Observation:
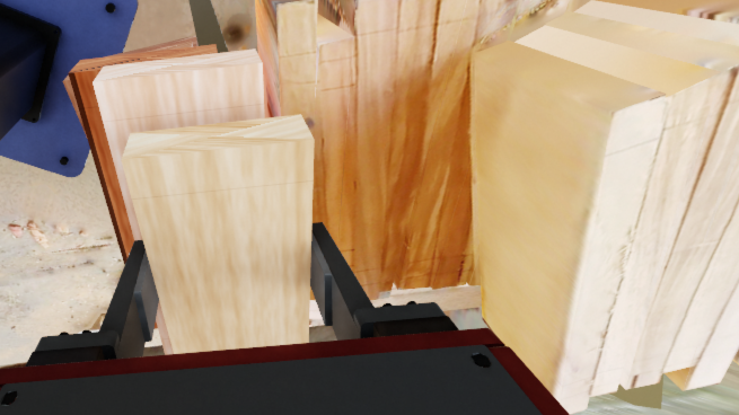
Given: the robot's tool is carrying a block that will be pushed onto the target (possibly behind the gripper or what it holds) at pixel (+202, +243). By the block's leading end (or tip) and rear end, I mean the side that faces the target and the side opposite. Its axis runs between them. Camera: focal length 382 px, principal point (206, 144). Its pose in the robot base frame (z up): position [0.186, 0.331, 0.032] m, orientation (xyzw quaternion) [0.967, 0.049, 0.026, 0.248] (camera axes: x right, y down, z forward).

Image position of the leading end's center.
(233, 280)
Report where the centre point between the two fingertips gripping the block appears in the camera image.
(230, 256)
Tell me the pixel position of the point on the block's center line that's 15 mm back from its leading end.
(235, 303)
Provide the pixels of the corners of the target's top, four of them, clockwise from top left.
(91, 81), (263, 62), (274, 347), (165, 357)
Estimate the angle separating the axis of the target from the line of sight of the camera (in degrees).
43
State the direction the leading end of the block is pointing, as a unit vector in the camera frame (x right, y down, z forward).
[-0.01, -0.50, 0.87]
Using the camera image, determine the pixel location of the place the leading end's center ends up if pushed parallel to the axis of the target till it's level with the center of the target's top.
(232, 267)
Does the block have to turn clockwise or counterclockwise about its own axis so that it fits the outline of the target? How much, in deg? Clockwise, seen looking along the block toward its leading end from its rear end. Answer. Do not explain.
1° clockwise
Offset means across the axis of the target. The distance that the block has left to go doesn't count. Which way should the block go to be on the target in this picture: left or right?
left
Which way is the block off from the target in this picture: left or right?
right
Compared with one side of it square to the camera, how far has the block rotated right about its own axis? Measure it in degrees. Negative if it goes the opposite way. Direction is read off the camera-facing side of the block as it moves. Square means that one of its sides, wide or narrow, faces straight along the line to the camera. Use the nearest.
-1
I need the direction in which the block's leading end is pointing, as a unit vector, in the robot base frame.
[0.01, 0.02, -1.00]
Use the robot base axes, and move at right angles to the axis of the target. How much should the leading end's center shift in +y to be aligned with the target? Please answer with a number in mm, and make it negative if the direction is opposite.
17.1
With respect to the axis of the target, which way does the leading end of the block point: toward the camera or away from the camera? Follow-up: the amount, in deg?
1° toward
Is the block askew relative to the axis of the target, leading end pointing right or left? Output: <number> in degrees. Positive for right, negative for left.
1
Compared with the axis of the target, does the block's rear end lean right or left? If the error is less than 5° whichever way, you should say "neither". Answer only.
neither
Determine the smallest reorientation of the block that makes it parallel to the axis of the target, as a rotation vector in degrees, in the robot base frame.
[-1, 1, 0]
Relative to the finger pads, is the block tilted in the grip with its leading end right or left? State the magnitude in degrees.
0°
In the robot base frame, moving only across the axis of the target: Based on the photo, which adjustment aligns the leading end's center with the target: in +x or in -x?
-x
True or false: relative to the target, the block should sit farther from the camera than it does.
False
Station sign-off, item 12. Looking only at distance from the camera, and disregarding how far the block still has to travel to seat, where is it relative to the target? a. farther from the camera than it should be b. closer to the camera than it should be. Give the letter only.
a
